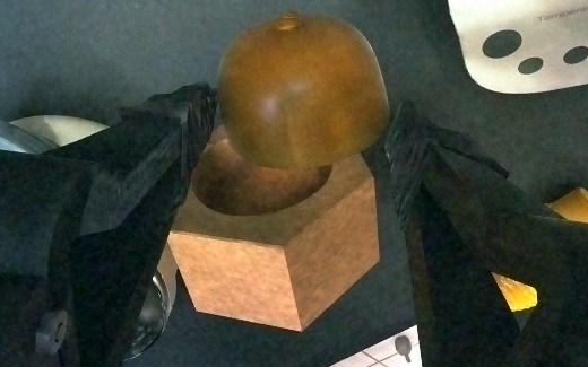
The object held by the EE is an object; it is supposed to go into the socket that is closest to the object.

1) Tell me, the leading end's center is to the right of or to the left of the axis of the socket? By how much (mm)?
right, 16.5 mm
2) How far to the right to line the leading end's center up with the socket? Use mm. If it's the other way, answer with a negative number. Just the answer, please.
-16.5
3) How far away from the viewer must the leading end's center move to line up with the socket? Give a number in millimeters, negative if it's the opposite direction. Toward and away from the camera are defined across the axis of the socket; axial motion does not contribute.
25.8
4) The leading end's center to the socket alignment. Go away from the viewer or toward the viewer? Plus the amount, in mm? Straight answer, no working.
away, 25.8 mm
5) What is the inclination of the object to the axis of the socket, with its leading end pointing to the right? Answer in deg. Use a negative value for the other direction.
1
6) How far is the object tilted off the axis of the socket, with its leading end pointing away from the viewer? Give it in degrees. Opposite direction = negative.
1
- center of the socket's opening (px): (262, 166)
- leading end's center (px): (307, 120)
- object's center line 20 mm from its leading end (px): (297, 56)
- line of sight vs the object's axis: 55°
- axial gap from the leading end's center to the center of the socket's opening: 32.7 mm
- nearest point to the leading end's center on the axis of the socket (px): (244, 87)
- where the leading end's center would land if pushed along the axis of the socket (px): (320, 205)
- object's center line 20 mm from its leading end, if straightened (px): (297, 56)
